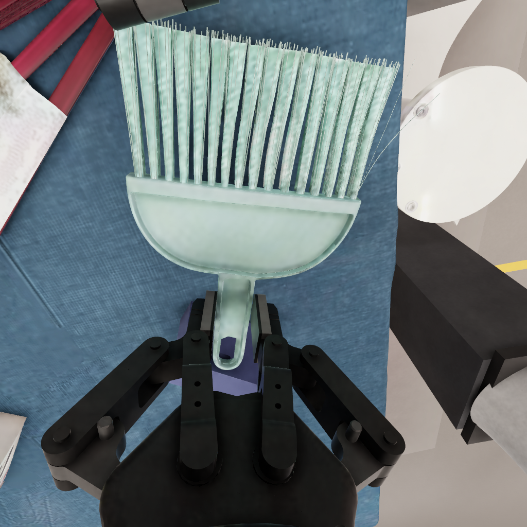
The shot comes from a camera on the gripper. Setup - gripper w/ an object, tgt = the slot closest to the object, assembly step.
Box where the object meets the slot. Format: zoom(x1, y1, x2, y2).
zoom(170, 280, 310, 420)
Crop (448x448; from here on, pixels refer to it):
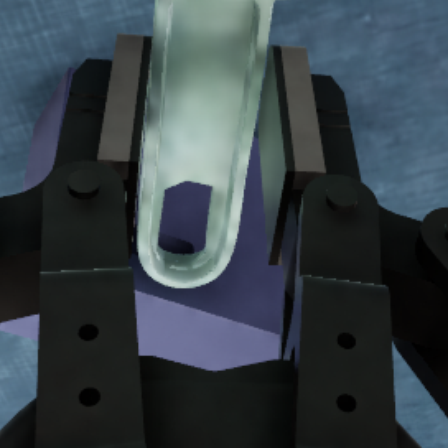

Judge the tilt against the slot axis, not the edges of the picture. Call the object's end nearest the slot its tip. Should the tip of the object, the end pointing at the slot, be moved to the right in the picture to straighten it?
No

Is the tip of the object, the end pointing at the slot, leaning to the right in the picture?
Yes

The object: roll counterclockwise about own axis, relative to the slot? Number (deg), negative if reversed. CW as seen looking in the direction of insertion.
-2

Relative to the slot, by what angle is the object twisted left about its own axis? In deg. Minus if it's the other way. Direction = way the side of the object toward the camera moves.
2

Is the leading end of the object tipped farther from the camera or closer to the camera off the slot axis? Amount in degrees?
9° farther

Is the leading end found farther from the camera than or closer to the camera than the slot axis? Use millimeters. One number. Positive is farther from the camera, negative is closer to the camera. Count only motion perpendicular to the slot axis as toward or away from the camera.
-5

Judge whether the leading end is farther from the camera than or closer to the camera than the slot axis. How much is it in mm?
5 mm closer

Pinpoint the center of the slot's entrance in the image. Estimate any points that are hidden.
[151, 244]

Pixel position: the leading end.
[181, 276]

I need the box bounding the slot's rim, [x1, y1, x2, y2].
[106, 215, 194, 273]

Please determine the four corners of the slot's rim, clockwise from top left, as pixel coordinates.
[109, 215], [194, 243], [194, 273], [106, 245]

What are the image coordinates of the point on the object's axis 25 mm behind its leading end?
[190, 192]

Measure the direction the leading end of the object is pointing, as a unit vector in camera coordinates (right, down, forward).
[-0.13, 0.87, 0.48]

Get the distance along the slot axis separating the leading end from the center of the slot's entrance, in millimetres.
2

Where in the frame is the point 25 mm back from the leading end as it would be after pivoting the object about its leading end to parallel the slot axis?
[235, 202]

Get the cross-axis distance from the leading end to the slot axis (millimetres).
11
